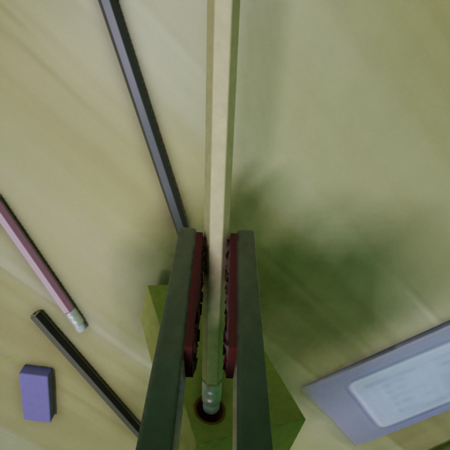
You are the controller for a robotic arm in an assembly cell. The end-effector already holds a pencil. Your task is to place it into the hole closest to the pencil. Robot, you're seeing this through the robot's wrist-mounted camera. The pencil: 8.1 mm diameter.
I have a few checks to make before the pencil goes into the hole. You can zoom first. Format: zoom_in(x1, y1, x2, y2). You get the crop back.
zoom_in(180, 340, 280, 440)
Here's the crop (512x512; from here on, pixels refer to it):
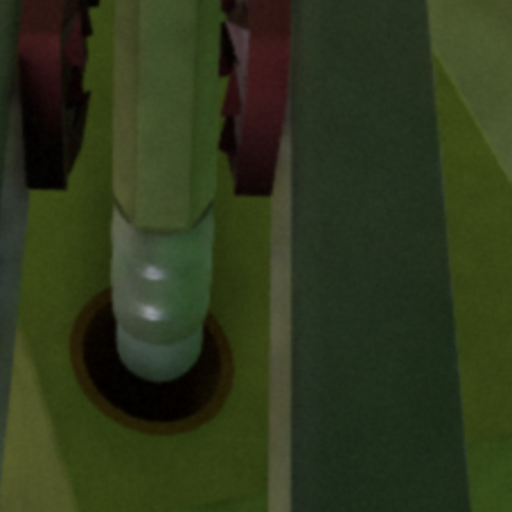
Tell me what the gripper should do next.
Swing the pencil's back end 12° to the right and 3° further from the camera, pivoting on its leading end. Then guide it straight in.
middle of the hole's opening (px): (152, 355)
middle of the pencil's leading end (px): (159, 348)
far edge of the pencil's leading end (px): (171, 312)
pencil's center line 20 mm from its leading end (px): (164, 174)
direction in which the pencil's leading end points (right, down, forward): [-0.04, 0.89, 0.45]
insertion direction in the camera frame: [-0.24, 0.87, 0.43]
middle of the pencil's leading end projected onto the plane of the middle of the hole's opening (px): (157, 354)
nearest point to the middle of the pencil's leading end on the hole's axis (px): (154, 349)
